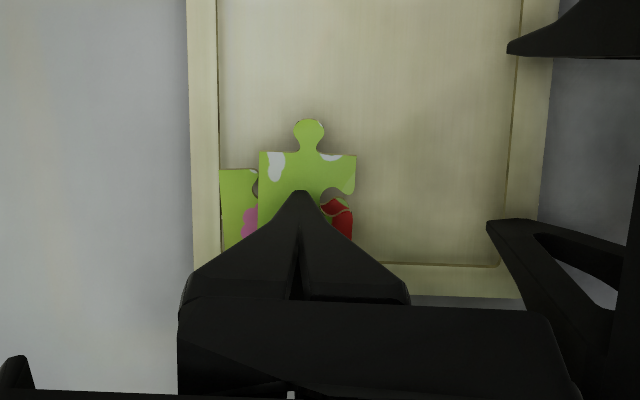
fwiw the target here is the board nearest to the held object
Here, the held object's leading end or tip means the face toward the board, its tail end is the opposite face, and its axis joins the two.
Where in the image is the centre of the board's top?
x=365, y=122
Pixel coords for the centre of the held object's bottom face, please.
x=306, y=198
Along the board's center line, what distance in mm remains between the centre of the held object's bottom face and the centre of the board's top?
Hard to tell when looking along the axis: roughly 0 to 14 mm. A side view would settle it.
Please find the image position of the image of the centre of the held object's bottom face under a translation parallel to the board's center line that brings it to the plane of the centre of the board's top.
x=306, y=196
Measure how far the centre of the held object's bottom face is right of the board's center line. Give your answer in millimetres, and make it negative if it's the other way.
-17.7
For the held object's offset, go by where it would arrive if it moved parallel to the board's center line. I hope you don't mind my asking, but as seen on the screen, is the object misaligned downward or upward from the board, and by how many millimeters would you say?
Downward, 23.1 mm
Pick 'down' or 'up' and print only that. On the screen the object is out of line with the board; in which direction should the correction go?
up
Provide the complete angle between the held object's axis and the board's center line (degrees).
1.3
